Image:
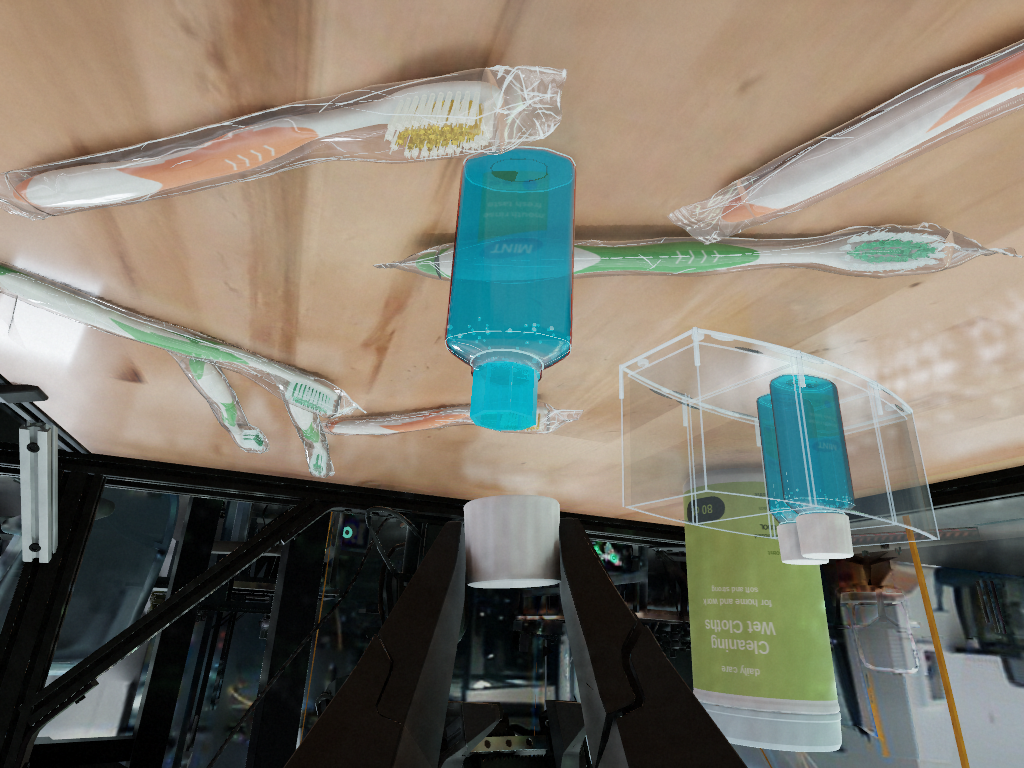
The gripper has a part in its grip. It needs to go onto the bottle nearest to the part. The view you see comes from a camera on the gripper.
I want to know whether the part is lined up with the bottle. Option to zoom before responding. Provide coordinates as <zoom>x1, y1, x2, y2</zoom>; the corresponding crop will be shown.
<zoom>340, 320, 620, 600</zoom>
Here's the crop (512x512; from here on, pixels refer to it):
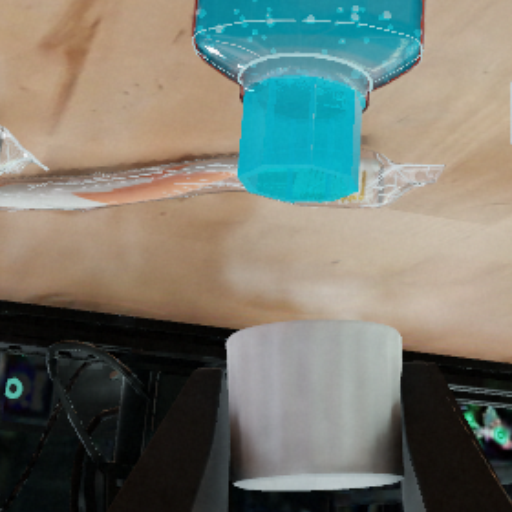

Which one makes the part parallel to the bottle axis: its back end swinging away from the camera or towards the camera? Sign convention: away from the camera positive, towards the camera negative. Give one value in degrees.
+1

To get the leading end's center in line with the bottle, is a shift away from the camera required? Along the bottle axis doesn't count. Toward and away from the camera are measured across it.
Yes

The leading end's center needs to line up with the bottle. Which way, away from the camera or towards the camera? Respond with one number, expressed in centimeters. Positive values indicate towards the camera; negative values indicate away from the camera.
-0.7

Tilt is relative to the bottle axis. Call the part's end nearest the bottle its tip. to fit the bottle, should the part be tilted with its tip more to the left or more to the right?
right

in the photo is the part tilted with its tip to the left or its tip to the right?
left

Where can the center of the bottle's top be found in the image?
[298, 184]

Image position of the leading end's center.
[313, 338]

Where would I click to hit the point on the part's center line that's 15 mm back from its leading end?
[317, 456]

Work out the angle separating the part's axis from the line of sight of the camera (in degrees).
78 degrees

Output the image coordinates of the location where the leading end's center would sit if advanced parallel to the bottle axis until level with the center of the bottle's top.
[322, 169]

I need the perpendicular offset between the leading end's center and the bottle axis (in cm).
0.8 cm
